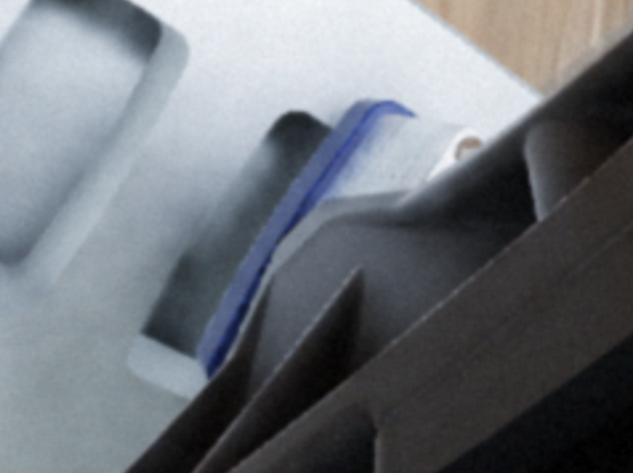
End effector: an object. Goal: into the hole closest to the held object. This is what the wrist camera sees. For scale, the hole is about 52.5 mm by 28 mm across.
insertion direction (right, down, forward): [-0.34, -0.26, 0.91]
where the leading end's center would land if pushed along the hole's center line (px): (316, 247)
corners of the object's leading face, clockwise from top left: (351, 85), (474, 173), (313, 429), (179, 355)
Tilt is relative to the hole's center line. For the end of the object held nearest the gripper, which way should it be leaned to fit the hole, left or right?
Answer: right
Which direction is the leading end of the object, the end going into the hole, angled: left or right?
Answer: right
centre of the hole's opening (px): (263, 271)
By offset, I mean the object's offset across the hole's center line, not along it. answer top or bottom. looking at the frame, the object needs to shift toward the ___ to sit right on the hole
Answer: bottom
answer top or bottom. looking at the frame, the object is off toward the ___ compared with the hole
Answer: top
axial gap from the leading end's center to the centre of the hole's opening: 7 mm
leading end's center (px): (332, 262)
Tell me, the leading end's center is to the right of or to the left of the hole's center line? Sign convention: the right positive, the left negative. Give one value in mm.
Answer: +9
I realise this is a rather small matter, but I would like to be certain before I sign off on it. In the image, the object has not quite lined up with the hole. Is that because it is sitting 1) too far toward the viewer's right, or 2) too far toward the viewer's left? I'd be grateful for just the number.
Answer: 1
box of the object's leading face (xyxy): [179, 85, 474, 429]
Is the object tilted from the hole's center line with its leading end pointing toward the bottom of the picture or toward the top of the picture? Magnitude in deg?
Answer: down, 11°
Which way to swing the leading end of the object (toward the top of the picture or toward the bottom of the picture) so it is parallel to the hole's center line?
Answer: up
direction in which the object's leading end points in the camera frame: [-0.28, -0.08, 0.96]
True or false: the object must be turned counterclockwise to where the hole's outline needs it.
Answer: True
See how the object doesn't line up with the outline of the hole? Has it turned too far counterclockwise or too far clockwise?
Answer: clockwise
